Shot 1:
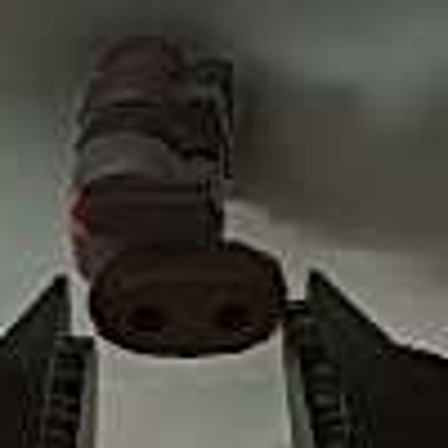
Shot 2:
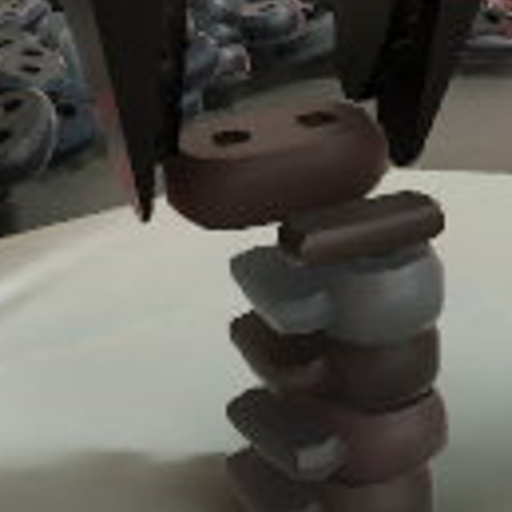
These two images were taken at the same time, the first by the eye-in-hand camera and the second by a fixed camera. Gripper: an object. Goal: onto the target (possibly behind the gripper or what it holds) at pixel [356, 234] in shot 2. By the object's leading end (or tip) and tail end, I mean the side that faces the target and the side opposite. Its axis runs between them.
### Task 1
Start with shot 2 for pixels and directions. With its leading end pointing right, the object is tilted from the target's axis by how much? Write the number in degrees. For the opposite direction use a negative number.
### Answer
1
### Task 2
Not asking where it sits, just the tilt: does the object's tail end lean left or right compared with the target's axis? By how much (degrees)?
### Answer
Left, 1 deg
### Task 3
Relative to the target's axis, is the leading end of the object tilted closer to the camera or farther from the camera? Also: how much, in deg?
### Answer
Farther, 1 deg
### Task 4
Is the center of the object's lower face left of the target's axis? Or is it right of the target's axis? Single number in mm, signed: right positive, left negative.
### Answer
-7.2
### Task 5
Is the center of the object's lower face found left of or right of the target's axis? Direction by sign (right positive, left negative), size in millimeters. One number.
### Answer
-7.2
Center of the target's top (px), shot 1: [126, 236]
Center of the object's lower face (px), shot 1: [187, 277]
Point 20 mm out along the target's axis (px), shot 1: [124, 355]
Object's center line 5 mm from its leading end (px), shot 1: [188, 306]
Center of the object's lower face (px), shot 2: [279, 197]
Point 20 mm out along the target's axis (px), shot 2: [343, 40]
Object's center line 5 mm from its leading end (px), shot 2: [275, 149]
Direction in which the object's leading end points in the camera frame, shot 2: [0.07, 0.96, 0.28]
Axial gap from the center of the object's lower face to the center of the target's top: 4.7 mm
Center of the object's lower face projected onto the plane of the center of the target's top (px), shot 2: [283, 242]
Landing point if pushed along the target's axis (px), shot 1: [186, 251]
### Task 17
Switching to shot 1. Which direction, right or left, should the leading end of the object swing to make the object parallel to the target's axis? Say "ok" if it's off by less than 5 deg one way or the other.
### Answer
ok
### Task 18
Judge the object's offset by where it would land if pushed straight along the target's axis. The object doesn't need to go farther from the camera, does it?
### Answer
No, it doesn't.
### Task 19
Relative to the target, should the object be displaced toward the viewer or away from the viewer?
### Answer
Toward the viewer
